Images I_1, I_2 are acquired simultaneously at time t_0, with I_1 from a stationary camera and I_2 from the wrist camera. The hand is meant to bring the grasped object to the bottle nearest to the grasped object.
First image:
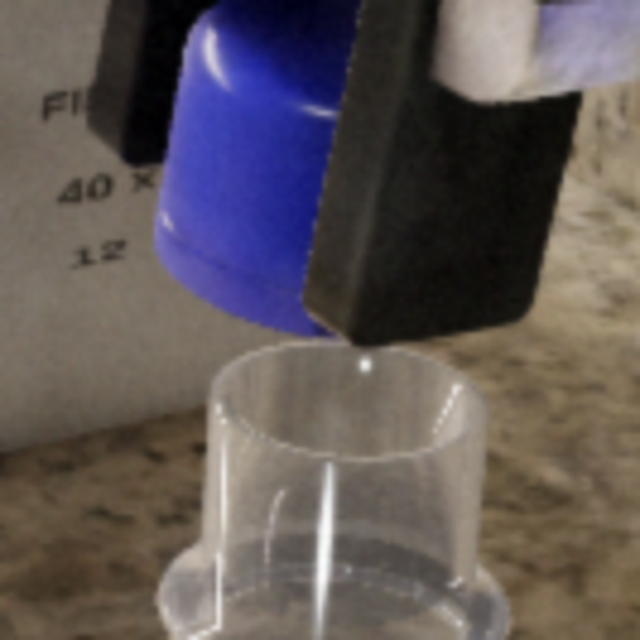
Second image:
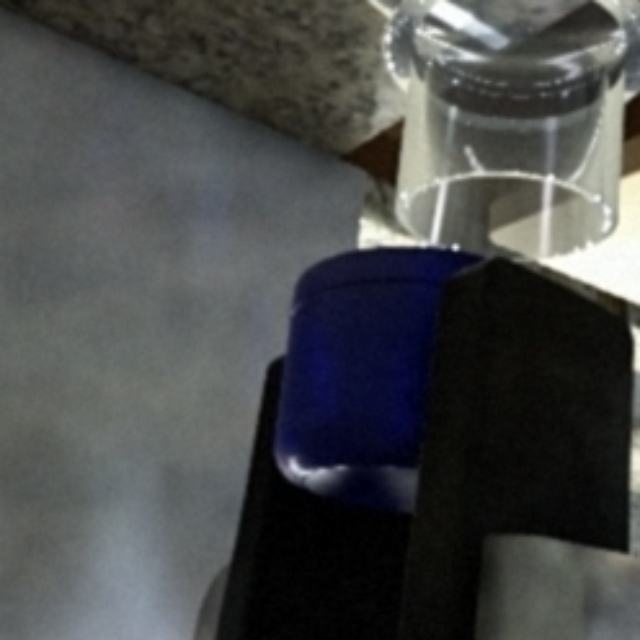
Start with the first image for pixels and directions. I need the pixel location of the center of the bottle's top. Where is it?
[349, 401]
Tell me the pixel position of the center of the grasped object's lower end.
[319, 261]
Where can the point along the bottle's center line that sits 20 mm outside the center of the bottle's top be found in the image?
[365, 197]
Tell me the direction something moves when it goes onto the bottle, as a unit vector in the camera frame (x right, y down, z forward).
[-0.08, 0.90, 0.44]
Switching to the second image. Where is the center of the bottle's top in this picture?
[504, 219]
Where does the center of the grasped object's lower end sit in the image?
[422, 305]
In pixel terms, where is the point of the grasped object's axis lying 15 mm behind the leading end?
[412, 428]
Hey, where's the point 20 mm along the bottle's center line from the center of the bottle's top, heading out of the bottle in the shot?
[491, 390]
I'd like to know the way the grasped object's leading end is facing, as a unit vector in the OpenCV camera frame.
[0.09, -0.93, 0.36]
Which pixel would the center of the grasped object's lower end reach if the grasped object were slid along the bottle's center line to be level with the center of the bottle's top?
[430, 234]
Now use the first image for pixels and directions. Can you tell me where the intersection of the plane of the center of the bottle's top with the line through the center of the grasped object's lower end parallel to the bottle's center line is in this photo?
[313, 351]
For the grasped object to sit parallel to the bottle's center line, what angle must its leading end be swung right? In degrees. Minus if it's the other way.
5
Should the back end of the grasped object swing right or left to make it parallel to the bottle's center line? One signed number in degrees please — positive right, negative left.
-5
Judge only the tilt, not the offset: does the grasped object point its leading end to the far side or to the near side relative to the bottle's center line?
far side
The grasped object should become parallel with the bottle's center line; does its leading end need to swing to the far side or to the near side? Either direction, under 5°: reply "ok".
ok
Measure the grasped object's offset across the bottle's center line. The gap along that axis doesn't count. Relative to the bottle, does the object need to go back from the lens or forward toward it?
Forward toward the lens, 9.7 mm.
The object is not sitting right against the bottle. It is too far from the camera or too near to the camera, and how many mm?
Too far from the camera, by 9.7 mm.
